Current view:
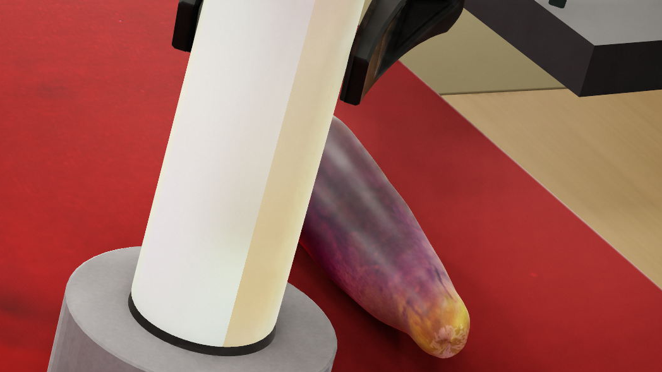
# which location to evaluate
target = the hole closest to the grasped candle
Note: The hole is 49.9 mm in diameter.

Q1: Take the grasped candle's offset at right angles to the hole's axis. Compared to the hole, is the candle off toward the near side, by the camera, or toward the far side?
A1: Toward the far side, 3.1 mm.

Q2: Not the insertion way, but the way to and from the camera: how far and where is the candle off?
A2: 3.1 mm too far from the camera

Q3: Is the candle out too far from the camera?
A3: Yes
